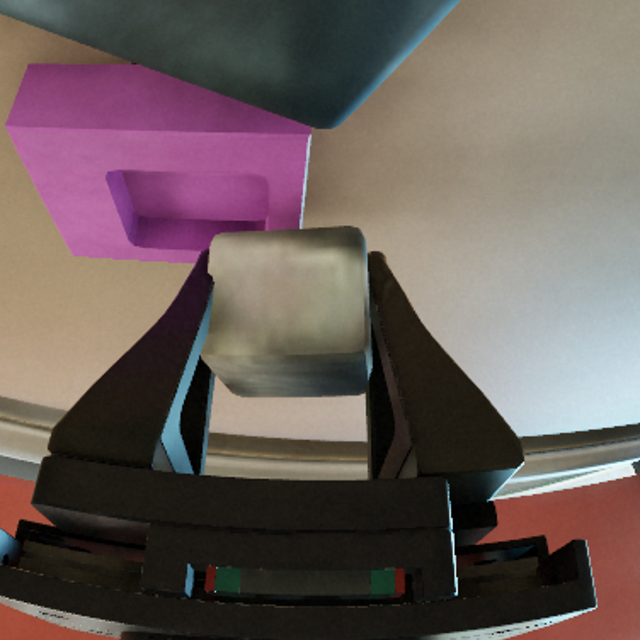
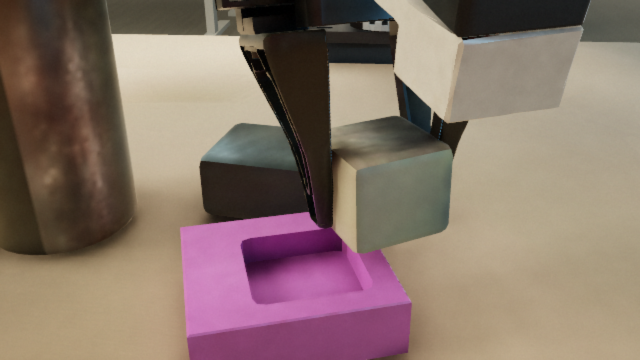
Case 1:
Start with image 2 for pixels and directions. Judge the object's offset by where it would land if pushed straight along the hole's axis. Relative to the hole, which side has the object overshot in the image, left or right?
Right
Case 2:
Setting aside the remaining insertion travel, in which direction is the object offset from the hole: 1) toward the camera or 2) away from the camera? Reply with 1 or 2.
2
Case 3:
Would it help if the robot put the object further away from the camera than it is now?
No
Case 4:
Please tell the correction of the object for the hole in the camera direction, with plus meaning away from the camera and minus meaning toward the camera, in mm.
-8.2 mm
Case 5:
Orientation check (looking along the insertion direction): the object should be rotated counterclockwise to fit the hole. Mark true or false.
False
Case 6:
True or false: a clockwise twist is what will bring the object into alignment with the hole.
True
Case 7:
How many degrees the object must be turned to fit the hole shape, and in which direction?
10° clockwise
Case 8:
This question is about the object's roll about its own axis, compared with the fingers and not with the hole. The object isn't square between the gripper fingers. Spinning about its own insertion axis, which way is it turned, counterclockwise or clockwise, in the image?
counterclockwise
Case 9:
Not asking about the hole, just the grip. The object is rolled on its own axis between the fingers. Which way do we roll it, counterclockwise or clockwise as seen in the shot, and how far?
Clockwise, 8°
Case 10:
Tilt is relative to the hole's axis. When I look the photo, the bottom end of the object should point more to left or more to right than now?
left
